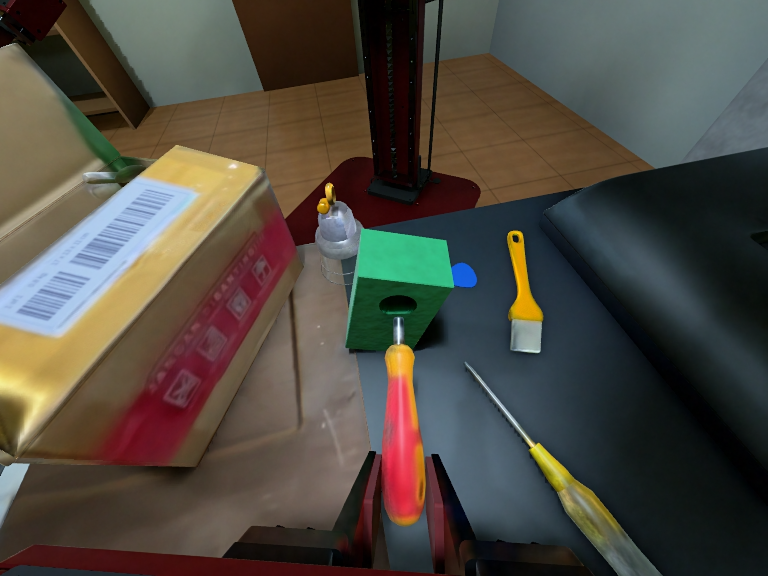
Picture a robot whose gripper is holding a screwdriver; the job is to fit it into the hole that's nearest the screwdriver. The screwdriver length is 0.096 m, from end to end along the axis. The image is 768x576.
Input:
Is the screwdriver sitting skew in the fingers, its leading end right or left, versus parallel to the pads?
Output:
Left

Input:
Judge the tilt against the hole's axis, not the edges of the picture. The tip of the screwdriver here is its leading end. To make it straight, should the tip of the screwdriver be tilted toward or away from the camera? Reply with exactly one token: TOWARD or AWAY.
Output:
AWAY

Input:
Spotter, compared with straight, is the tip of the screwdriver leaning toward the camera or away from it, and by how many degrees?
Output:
Toward the camera, 13°

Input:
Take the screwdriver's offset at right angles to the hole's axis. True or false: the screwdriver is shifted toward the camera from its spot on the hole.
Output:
False

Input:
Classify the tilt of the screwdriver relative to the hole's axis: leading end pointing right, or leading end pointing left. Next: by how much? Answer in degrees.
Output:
0°

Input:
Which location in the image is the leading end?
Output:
(398, 318)

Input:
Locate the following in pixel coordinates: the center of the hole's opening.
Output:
(397, 306)

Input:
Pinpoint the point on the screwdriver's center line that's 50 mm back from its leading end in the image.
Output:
(401, 412)

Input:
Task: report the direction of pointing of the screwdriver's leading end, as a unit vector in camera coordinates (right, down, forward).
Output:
[-0.01, -0.92, 0.39]

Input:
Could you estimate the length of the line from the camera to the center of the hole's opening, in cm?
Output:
16.6 cm

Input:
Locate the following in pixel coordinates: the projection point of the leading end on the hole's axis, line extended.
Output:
(398, 316)

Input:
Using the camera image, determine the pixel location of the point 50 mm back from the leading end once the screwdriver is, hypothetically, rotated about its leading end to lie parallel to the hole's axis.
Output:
(400, 409)

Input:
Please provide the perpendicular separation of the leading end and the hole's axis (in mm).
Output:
2.2 mm
